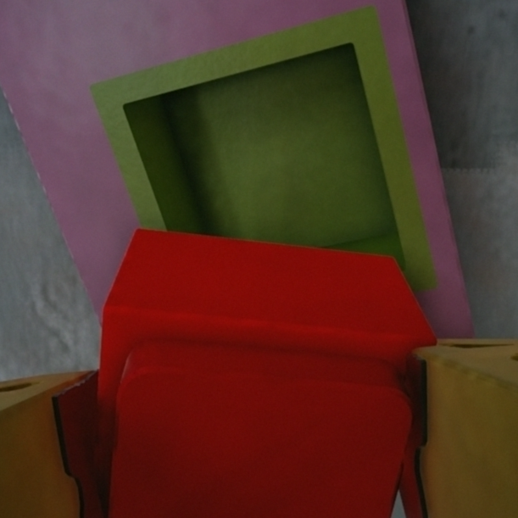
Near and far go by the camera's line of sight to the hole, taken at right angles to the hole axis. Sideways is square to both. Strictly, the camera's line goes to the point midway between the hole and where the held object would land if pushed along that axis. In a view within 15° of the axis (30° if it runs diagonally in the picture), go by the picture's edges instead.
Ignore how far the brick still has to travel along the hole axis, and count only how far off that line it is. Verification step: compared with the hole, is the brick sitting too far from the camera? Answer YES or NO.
YES
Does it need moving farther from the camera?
No.
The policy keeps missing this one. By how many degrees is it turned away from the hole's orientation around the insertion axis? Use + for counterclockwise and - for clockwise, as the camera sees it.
-24°
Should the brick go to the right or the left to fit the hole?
It should go to the left.
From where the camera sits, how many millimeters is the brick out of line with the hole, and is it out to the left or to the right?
6.3 mm, to the right
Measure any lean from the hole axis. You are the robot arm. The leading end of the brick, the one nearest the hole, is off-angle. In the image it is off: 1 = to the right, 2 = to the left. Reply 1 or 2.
2
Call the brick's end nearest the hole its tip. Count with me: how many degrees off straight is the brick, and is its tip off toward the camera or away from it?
5 degrees, away from the camera.
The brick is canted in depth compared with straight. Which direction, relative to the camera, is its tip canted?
Away from the camera
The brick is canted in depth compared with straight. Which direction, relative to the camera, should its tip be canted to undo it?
Toward the camera
